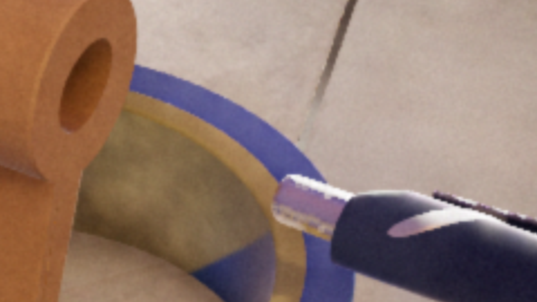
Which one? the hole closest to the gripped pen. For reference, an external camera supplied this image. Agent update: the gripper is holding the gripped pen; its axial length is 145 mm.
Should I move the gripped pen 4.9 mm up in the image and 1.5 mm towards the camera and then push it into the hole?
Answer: Yes. It's already straight, so go ahead.
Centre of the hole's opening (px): [85, 85]
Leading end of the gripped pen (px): [278, 194]
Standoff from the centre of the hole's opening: 28.9 mm
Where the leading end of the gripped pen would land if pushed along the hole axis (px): [77, 123]
